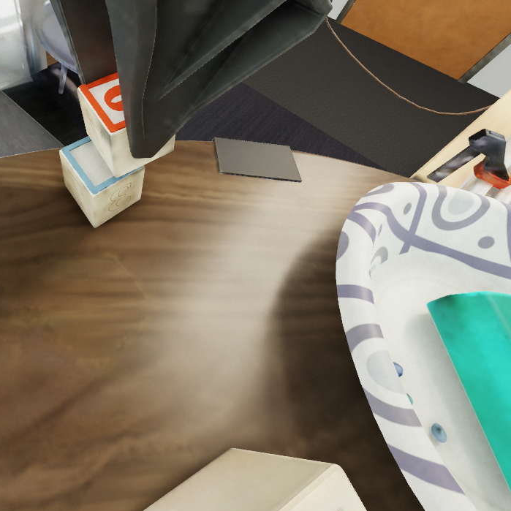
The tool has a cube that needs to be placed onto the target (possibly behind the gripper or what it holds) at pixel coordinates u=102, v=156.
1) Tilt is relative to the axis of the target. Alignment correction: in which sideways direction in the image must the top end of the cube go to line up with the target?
Right
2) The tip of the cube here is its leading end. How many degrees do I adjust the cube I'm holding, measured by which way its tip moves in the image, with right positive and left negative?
-6°
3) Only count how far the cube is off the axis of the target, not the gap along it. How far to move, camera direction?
7.1 mm toward the camera.
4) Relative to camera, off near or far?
Far
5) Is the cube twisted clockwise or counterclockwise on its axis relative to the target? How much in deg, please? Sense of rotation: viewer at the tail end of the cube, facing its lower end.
6 degrees clockwise
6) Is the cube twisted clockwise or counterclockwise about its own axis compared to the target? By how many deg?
6 degrees clockwise
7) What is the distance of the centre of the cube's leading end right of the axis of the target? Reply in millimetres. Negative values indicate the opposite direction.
11.6
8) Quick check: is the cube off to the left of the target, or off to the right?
It's off to the right.
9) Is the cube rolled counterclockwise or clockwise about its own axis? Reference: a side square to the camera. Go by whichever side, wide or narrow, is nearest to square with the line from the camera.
counterclockwise
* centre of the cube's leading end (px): (129, 142)
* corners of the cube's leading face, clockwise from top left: (85, 133), (141, 110), (174, 150), (116, 179)
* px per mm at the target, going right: 2.2
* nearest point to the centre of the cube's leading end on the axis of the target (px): (102, 151)
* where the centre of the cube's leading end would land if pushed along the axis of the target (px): (128, 147)
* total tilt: 6 degrees
